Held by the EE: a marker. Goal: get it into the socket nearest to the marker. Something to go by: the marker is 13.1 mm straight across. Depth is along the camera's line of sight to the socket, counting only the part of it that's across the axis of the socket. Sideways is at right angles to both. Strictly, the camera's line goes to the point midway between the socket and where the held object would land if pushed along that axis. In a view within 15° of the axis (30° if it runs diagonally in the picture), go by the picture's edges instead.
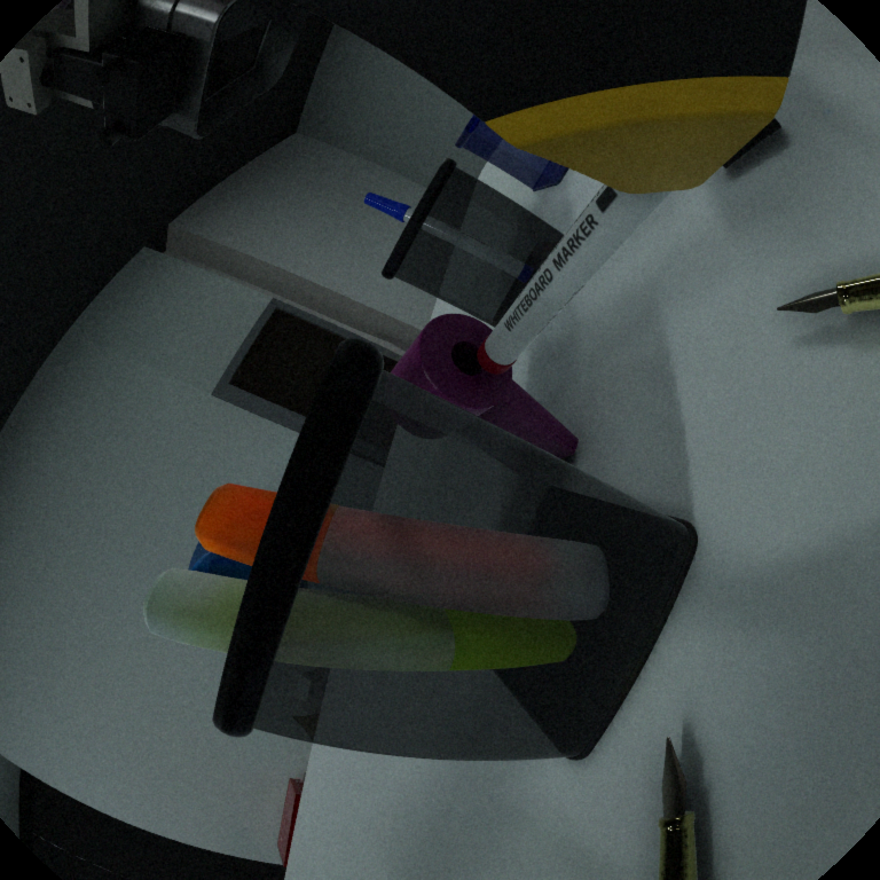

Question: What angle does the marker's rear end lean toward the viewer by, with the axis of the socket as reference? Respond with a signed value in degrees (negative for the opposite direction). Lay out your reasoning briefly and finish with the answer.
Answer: Leading end at (493, 358)
50 mm back along its center line: (562, 276)
If it were straight, that would be at (587, 281)
The difference has a component of 13.1 px toward the viewer
At about 1.83 px/mm, that's 13.1 / 1.83 = 7.2 mm
Its rear end leans asin(7.2 / 50) = 8° that way, so its leading end points away from the viewer
=> 8
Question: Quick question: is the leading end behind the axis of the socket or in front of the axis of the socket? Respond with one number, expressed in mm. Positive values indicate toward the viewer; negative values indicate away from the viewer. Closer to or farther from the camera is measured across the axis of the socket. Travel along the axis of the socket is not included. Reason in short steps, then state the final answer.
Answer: Leading end at (493, 358), socket at (468, 358)
Gap along the axis ≈ 6.0 mm
Pushed straight in, it lands at (485, 365)
Its miss has a component of 7.5 px away from the viewer
Scale that way ≈ 2.03 px/mm
Offset = 7.5 / 2.03 = 3.7 mm
=> -3.7
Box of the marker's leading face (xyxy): [476, 342, 509, 374]
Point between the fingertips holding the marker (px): (658, 173)
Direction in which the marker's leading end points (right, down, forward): [-0.25, 0.26, 0.93]
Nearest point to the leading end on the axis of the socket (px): (476, 350)
